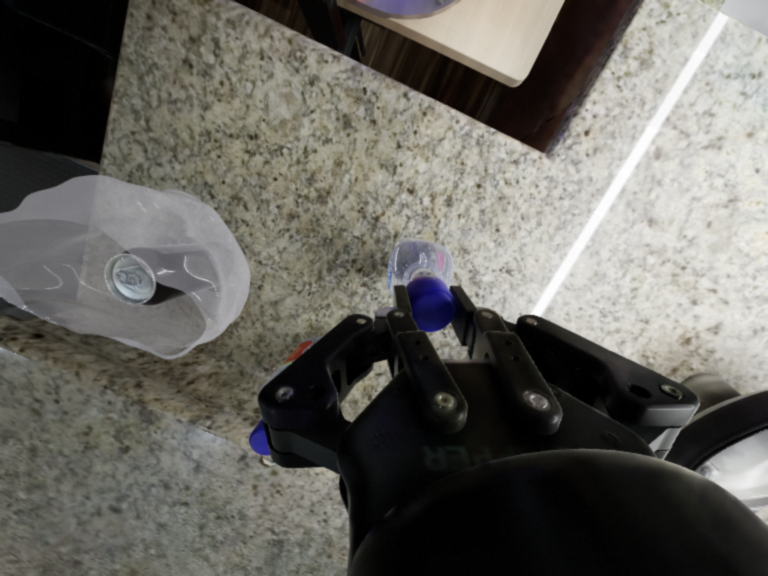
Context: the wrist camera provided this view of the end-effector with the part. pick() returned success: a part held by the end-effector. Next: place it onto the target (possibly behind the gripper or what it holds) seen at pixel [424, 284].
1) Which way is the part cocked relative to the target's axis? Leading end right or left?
Left
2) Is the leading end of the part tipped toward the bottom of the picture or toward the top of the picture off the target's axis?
Up
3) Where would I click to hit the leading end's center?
(425, 296)
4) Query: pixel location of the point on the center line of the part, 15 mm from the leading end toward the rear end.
(429, 307)
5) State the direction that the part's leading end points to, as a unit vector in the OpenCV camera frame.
[-0.01, -0.41, 0.91]
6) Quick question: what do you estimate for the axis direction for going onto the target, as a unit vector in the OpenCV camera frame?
[0.05, -0.21, 0.98]
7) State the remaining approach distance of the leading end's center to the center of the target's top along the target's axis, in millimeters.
Can't tell exactly from nearly end-on: probably 19 to 40 mm. A look from the side would help.
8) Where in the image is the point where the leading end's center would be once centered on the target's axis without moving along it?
(430, 295)
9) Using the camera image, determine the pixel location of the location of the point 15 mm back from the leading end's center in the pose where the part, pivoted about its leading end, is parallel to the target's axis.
(428, 302)
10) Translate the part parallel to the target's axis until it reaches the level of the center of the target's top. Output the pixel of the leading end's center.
(420, 285)
